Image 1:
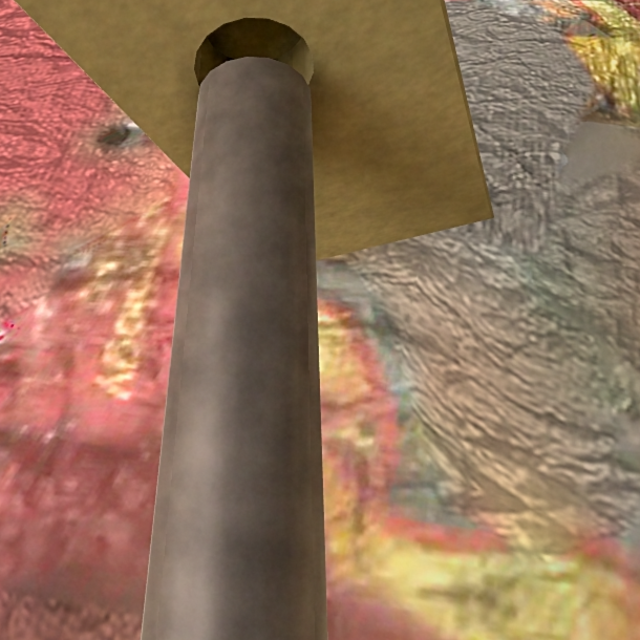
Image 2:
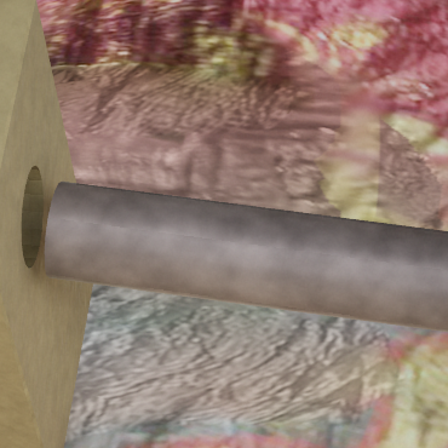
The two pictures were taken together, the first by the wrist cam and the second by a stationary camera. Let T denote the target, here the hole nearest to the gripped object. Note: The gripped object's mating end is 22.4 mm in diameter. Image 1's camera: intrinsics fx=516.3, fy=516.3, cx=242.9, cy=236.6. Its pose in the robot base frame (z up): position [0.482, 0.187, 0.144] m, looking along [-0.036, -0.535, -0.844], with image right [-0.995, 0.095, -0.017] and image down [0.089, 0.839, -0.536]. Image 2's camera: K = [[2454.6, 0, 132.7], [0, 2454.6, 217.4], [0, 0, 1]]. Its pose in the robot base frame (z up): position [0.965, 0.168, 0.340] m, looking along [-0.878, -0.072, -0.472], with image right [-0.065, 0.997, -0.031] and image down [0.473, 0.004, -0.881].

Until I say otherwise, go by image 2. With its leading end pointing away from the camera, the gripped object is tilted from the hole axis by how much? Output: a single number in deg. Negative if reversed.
-1
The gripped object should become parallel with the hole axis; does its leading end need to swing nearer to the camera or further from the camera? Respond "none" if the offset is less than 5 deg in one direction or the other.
none
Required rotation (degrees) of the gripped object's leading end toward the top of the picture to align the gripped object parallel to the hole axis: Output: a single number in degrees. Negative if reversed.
-4
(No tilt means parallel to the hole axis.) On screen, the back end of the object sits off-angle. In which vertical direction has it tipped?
Down
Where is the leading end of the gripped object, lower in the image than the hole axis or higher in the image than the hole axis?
Lower
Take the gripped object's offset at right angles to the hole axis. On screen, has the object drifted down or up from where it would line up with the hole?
Down
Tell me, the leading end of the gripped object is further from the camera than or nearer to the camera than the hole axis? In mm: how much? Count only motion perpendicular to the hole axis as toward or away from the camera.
1.7 mm further
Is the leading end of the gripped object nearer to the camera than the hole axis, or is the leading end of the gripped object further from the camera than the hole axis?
Further
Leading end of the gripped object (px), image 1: (254, 100)
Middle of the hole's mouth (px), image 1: (253, 70)
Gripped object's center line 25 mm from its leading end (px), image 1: (250, 208)
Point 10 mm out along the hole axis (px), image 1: (253, 106)
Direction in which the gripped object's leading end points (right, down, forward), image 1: [0.04, -0.88, 0.48]
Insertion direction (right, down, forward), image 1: [0.02, -0.84, 0.54]
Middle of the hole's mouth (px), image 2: (32, 216)
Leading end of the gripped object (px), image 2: (55, 229)
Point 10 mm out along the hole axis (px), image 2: (75, 219)
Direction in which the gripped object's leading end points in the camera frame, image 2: [-0.98, -0.13, 0.16]
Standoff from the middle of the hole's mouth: 5.2 mm
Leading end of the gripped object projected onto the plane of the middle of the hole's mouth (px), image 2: (33, 228)
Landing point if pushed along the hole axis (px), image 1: (254, 82)
